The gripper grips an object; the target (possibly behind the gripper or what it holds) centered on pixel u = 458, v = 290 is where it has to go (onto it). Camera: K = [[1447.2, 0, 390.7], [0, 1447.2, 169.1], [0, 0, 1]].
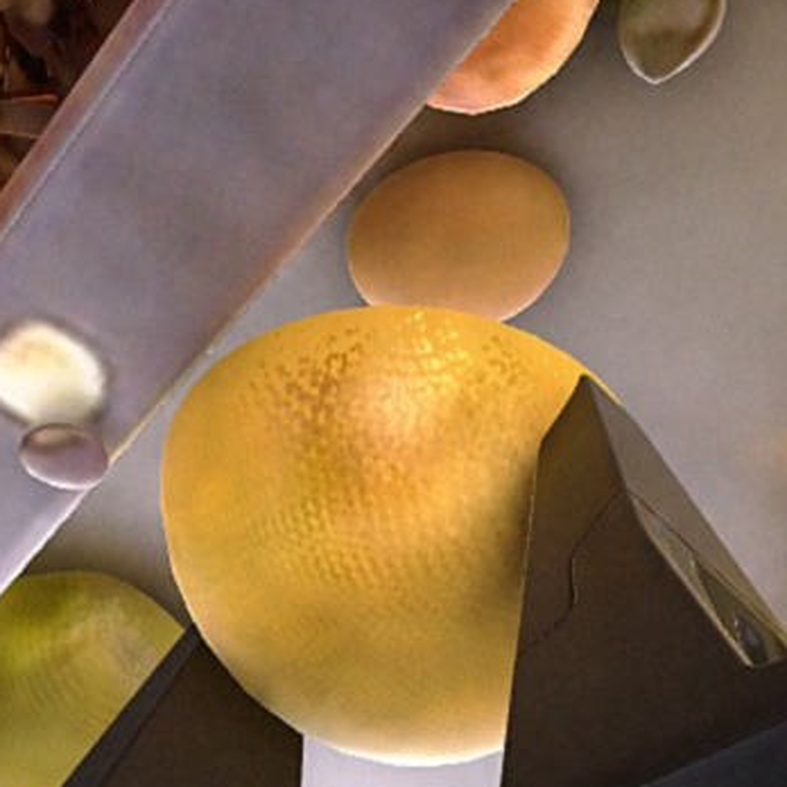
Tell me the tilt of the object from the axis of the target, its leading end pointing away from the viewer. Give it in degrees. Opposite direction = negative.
-3.4
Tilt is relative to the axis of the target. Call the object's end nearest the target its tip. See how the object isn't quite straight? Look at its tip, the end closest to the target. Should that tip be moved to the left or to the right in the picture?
Right
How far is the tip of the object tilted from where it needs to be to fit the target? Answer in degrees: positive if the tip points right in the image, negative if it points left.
-3.1°
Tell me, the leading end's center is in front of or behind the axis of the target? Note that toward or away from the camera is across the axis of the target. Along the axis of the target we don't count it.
behind
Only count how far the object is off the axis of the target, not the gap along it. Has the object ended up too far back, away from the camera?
Yes
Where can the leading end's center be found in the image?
[399, 493]
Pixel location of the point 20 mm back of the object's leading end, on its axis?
[406, 637]
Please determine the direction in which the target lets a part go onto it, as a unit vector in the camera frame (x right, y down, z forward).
[0.02, -0.55, 0.84]
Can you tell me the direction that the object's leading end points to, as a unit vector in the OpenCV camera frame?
[-0.03, -0.60, 0.80]
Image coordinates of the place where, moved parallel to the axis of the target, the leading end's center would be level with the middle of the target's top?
[404, 310]
